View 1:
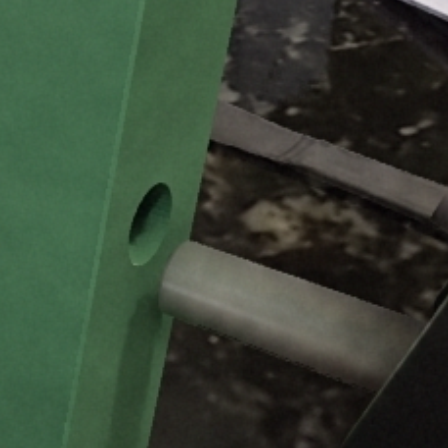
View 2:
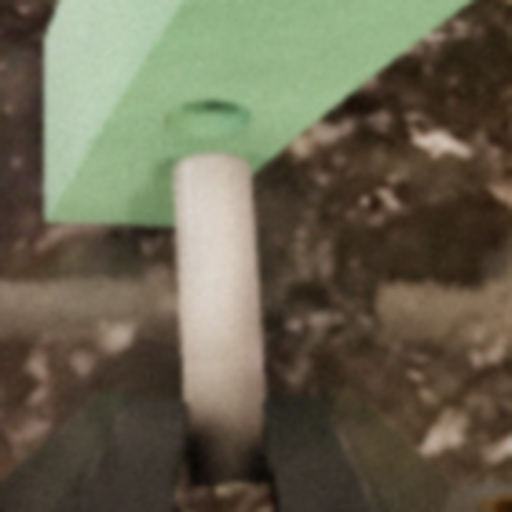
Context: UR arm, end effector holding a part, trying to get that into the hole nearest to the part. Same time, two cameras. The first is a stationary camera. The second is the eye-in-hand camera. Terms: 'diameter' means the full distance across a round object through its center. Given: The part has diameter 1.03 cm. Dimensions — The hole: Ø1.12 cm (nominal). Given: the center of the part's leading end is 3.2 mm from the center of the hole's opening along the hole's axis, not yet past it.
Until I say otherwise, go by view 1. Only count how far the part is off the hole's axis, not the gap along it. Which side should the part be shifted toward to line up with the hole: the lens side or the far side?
the lens side
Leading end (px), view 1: (173, 275)
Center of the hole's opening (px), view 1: (150, 224)
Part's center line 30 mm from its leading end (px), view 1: (387, 353)
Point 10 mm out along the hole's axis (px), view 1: (218, 247)
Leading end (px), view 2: (211, 163)
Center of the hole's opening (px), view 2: (207, 119)
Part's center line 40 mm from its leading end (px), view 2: (228, 458)
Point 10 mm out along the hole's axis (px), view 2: (212, 190)
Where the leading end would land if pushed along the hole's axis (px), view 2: (210, 142)
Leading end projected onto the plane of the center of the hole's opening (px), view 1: (152, 267)

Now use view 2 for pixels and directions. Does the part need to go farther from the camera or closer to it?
Closer to the camera, by 7.5 mm.

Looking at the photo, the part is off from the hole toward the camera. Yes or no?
No

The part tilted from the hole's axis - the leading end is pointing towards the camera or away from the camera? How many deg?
0 degrees
